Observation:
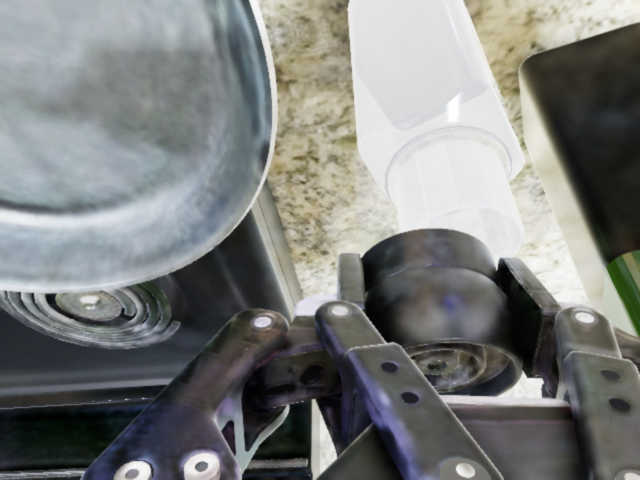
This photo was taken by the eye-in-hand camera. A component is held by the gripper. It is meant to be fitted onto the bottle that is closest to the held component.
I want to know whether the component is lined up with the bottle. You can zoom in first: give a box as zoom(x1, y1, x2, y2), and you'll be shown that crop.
zoom(240, 120, 600, 480)
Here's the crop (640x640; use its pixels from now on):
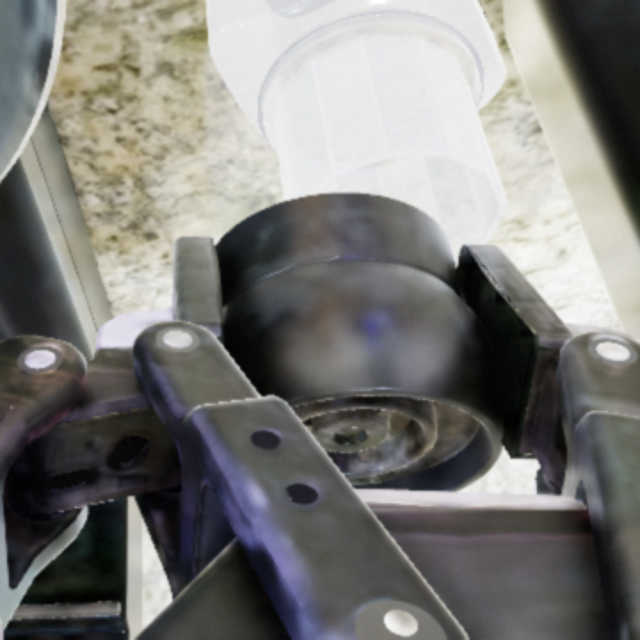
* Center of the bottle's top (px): (395, 222)
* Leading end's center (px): (325, 272)
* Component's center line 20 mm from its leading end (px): (339, 361)
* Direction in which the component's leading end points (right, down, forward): [0.01, -0.76, 0.65]
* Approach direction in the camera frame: [0.00, -0.77, 0.64]
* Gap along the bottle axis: 7.5 mm
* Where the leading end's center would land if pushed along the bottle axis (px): (320, 241)
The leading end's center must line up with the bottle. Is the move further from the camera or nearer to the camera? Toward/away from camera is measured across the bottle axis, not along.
Nearer
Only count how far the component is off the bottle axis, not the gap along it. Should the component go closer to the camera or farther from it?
Closer
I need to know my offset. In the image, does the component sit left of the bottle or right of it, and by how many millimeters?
Left of it, 14.7 mm
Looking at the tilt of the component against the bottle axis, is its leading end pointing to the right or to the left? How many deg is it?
0°
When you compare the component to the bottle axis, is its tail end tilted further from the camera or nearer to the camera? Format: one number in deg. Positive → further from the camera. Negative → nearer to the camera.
-1
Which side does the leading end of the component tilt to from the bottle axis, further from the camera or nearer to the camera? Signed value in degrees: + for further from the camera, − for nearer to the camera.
1
